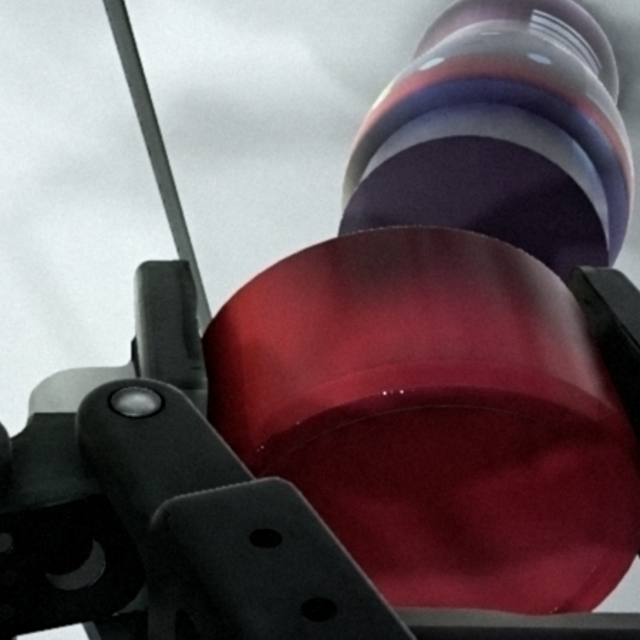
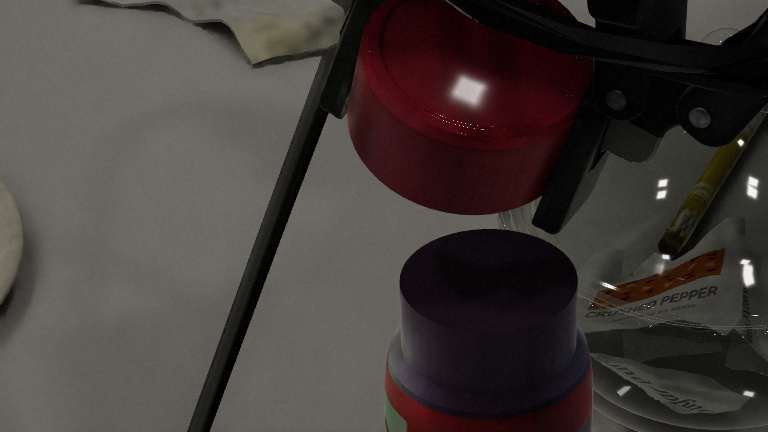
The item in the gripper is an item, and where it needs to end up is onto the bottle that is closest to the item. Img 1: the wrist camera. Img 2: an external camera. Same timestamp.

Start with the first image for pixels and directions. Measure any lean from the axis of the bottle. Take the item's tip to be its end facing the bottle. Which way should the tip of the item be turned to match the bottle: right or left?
Right
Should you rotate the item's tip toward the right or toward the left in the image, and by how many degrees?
Toward the right, 19°
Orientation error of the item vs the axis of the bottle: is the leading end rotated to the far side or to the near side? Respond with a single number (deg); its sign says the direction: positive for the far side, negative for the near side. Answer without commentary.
-10
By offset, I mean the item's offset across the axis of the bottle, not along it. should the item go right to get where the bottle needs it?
yes
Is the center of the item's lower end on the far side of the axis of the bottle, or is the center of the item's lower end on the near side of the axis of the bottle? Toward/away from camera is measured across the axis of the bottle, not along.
far side
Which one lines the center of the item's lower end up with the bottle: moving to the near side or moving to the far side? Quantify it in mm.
near side, 1.9 mm
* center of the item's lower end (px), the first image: x=385, y=383
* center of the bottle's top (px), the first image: x=466, y=260
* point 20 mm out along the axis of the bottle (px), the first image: x=453, y=314
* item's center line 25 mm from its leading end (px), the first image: x=415, y=532
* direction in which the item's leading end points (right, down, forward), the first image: [0.03, -0.58, 0.82]
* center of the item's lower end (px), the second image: x=460, y=126
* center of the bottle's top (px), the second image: x=488, y=279
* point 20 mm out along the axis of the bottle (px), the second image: x=488, y=209
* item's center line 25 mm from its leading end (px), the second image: x=479, y=56
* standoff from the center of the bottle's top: 41.5 mm
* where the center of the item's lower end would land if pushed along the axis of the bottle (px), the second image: x=462, y=274
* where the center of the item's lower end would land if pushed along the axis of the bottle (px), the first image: x=425, y=260
